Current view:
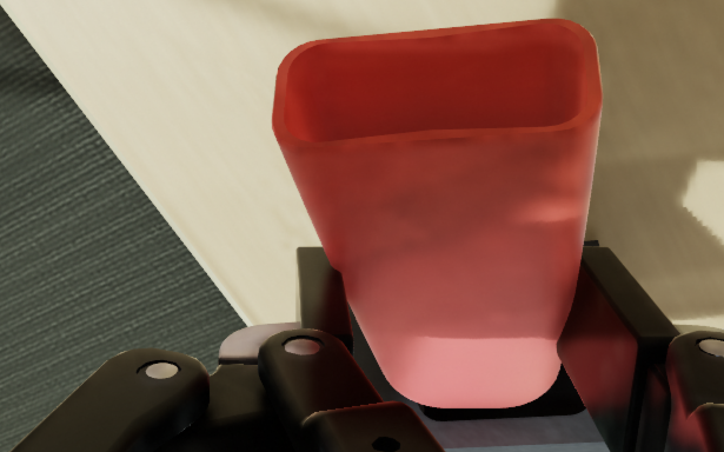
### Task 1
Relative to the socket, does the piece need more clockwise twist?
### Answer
No.

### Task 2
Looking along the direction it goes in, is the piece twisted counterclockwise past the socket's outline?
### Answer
No.

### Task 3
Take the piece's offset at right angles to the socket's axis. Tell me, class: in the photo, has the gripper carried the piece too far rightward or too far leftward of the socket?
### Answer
It has carried it too far leftward.

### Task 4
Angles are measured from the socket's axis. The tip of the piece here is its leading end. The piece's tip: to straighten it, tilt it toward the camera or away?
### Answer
Toward, by 4°.
